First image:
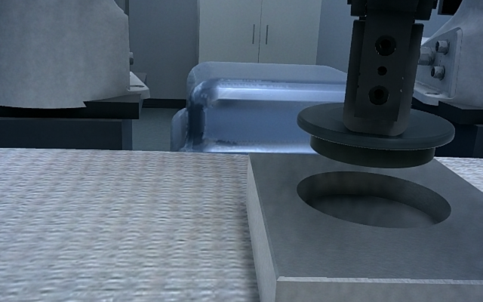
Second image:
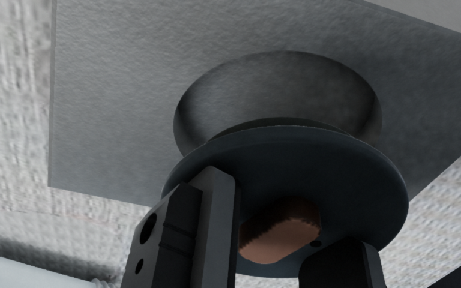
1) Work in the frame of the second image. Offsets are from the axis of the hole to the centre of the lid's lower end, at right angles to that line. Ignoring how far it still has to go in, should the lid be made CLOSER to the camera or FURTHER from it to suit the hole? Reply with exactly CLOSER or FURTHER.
FURTHER

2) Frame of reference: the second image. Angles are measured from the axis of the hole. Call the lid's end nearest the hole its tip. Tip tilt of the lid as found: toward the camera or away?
As found, the tip is tilted 2° away from the camera.

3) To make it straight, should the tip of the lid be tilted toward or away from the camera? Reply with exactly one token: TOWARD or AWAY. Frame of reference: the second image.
TOWARD

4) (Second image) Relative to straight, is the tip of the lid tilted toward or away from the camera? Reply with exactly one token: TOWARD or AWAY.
AWAY
